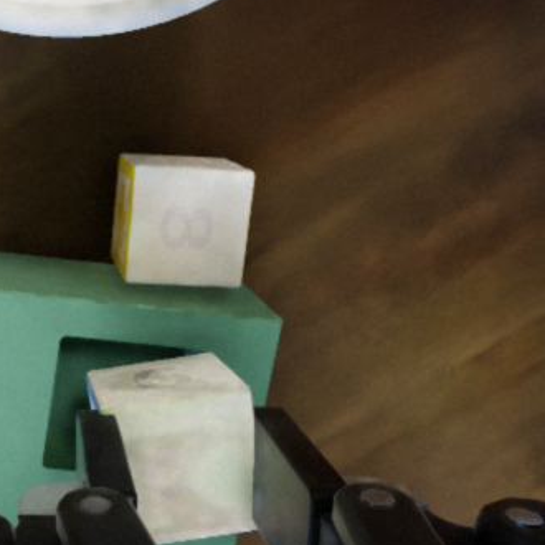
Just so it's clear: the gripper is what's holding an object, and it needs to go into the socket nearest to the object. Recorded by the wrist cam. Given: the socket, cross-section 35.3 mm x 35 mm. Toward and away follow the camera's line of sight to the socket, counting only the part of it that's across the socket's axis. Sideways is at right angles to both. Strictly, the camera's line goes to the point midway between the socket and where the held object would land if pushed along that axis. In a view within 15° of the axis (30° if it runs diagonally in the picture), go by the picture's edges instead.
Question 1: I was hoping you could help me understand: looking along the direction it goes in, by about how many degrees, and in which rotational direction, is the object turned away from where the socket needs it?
16° counterclockwise
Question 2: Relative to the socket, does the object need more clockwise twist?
Yes.
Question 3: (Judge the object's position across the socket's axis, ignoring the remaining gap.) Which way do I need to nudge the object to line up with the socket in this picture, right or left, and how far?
Left, 6.8 mm
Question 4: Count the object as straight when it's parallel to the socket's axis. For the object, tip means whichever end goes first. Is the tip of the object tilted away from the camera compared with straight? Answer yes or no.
yes
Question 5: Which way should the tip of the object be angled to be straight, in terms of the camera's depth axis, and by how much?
Toward the camera, 7°
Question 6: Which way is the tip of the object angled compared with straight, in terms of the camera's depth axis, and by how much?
Away from the camera, 7°
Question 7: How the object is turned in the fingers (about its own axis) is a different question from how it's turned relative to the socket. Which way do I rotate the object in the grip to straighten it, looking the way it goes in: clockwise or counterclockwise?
clockwise
